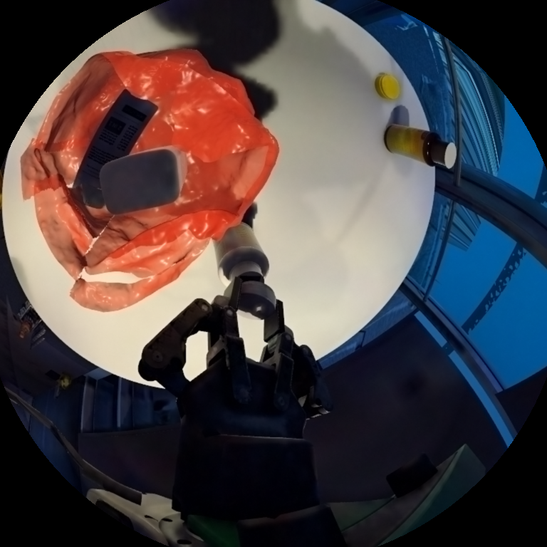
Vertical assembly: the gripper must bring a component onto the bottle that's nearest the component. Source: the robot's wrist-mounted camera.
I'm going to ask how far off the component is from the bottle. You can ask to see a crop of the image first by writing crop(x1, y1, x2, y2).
crop(190, 250, 290, 350)
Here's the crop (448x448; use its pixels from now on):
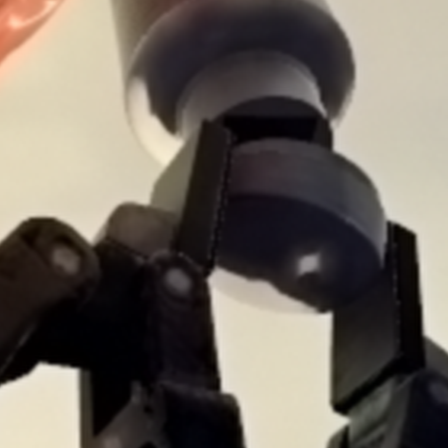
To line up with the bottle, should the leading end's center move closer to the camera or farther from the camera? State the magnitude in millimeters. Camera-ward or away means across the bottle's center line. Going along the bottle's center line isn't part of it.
Closer, 1 mm
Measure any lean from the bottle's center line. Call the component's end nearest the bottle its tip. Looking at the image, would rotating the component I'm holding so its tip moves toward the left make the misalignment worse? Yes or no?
No
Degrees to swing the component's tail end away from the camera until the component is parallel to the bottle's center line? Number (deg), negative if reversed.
0
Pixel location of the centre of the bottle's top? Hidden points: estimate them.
(263, 154)
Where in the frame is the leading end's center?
(293, 199)
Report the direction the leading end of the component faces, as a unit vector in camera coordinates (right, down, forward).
[0.10, -0.69, 0.71]
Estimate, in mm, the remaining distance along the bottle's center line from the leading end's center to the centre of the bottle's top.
15 mm
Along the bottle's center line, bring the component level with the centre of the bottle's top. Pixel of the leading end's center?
(276, 153)
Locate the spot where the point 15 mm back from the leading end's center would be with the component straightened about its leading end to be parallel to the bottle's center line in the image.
(312, 252)
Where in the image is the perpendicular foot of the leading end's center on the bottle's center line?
(279, 201)
